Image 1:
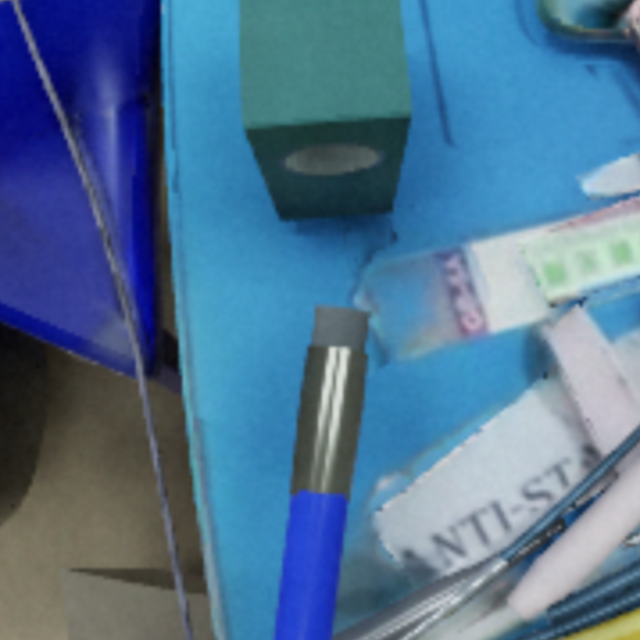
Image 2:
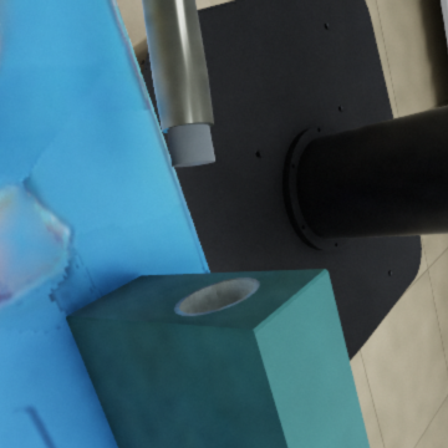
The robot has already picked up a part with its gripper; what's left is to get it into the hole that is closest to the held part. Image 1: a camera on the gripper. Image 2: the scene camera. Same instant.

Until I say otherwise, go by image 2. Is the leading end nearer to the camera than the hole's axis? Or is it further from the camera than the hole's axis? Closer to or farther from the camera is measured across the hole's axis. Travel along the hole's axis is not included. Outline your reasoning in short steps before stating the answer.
Image 2: leading end at (193, 163), hole at (216, 295)
Image 1: leading end at (343, 309), hole at (331, 160)
Let g be the gap along the axis, d the offset away from image 2's camera, and s the offset to the right in image 2
s ≈ 2.9 mm
In image 2 it looks 22.6 mm out along the axis: 0.95 g + 0.32 d - 0.01 s = 22.6
In image 1 it looks 0.0 mm across the axis (right is positive): -0.71 d - 0.7 s = 0.0
Solving: g = 24.8 mm, d = -2.9 mm
Answer: nearer

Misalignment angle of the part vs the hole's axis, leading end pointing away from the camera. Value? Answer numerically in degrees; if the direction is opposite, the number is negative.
-8

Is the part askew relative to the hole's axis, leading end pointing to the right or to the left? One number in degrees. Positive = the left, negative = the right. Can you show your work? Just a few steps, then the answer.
Leading end at (193, 163)
20 mm back along its center line: (175, 42)
If it were straight, that would be at (157, 41)
The difference has a component of 17.5 px to the right
At about 6.15 px/mm, that's 17.5 / 6.15 = 2.8 mm
Its back end leans asin(2.8 / 20) = 8° that way, so its leading end points to the left
Answer: 8
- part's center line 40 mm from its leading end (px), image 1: (310, 574)
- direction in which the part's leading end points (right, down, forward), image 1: [0.12, -0.98, 0.18]
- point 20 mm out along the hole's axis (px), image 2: (185, 194)
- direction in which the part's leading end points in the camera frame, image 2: [0.15, 0.98, 0.12]
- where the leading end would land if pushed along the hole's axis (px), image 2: (233, 295)
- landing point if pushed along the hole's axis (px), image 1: (331, 151)
